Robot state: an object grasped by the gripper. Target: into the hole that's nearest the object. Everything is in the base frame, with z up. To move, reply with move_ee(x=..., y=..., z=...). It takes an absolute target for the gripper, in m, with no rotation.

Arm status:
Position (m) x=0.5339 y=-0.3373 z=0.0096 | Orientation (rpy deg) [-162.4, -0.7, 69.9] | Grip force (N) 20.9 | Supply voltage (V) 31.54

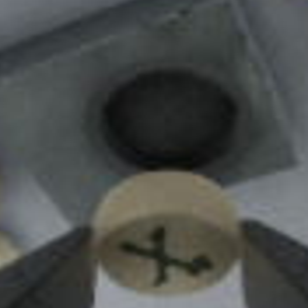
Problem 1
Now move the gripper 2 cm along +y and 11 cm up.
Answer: move_ee(x=0.5339, y=-0.3173, z=0.1196)
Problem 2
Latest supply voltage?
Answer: 31.54 V
